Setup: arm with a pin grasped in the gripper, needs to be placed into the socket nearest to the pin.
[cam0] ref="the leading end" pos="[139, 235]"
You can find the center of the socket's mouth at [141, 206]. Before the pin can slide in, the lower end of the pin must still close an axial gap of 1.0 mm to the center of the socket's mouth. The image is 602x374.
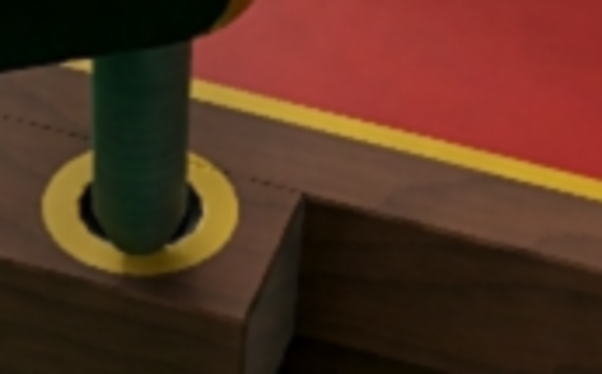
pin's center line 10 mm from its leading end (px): [140, 130]
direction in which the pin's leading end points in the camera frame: [-0.14, 0.64, 0.76]
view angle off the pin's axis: 41°
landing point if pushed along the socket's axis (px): [139, 245]
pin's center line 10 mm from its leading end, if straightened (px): [141, 120]
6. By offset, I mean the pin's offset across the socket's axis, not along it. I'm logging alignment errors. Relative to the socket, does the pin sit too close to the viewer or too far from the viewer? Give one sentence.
It sits too close to the viewer.
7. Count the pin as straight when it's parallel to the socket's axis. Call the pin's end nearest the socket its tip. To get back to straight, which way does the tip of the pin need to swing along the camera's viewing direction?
Toward the camera
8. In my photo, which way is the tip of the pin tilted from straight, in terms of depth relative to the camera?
Away from the camera
